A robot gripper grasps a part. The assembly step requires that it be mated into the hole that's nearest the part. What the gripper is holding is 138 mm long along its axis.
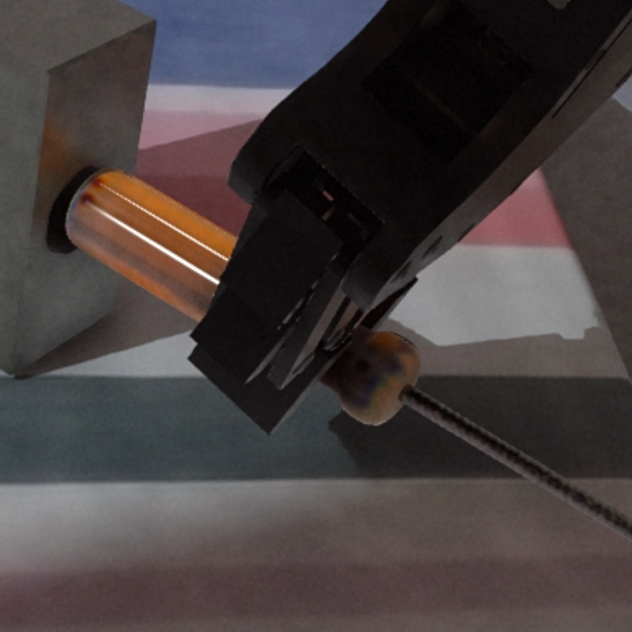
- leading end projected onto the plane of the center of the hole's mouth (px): [79, 196]
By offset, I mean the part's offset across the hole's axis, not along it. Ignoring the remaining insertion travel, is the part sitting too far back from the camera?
No.
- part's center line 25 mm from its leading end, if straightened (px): [206, 264]
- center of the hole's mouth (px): [78, 210]
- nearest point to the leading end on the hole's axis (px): [82, 212]
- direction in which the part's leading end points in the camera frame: [-0.83, -0.49, 0.28]
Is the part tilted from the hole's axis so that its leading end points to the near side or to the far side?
near side
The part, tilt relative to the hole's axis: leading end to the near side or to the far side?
near side
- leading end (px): [84, 198]
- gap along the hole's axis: 0.9 mm
